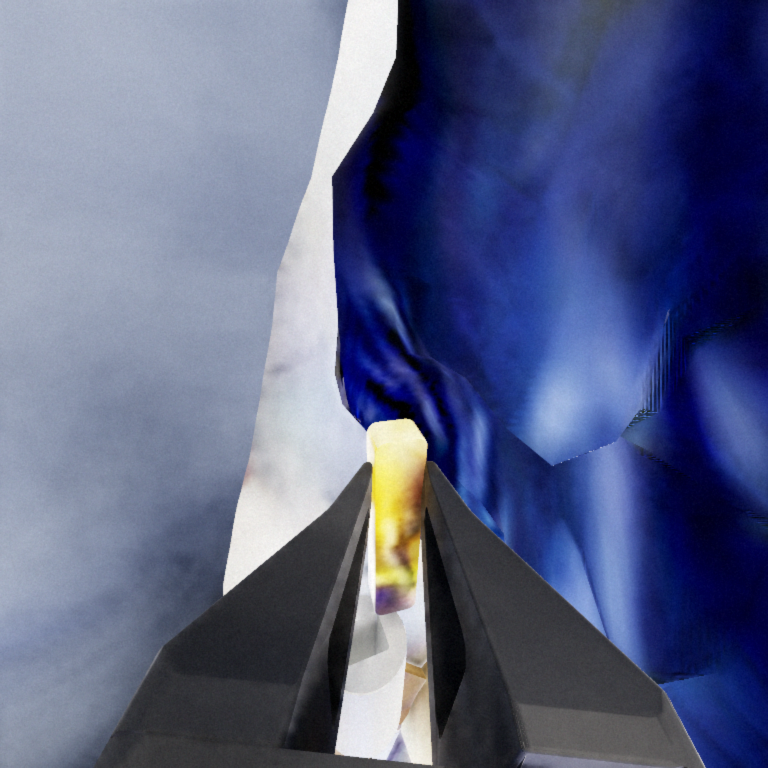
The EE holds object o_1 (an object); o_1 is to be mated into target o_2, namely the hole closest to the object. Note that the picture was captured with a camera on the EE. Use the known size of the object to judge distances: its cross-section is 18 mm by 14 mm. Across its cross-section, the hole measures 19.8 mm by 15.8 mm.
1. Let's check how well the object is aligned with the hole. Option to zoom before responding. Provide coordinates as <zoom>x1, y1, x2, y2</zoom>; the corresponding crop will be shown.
<zoom>290, 440, 580, 730</zoom>
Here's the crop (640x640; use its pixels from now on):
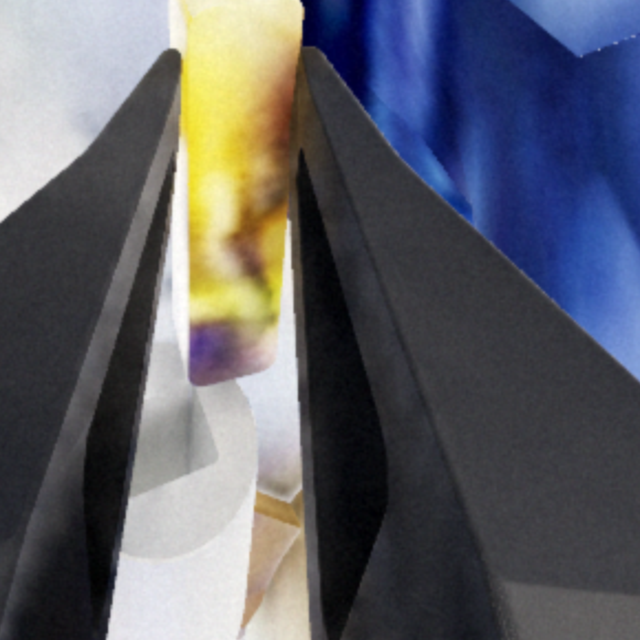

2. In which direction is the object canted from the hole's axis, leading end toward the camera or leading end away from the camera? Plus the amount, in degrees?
1° away

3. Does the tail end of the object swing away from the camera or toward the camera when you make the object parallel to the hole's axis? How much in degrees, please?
1° away

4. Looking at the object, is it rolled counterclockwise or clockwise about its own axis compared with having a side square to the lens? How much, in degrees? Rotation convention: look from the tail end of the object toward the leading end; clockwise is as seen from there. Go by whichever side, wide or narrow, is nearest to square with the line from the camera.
17° counterclockwise

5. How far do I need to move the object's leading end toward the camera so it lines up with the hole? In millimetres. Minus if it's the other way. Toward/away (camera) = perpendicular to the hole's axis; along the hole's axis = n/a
6.4

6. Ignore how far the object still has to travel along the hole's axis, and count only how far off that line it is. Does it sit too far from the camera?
Yes.

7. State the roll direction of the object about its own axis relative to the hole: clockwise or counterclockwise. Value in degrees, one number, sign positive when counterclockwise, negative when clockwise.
-7

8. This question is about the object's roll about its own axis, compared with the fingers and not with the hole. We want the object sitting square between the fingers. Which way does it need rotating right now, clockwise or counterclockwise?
It needs rotating clockwise, by 17°.

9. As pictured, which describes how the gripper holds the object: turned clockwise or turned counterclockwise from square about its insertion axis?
It's held turned counterclockwise from square.

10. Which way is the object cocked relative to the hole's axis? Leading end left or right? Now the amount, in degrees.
1° right

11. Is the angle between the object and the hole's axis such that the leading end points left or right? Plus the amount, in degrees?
1° right

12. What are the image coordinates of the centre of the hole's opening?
[160, 437]

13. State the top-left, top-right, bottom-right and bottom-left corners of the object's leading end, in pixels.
[176, 323], [252, 305], [273, 372], [191, 393]

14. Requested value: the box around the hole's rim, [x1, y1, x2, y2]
[102, 381, 221, 502]

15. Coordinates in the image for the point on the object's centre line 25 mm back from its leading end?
[226, 258]

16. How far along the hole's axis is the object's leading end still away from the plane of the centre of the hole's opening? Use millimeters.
18.0 mm

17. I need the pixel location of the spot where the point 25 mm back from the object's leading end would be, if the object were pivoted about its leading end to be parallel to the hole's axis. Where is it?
[229, 255]

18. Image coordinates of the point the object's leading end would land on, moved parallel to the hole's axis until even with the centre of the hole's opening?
[220, 405]
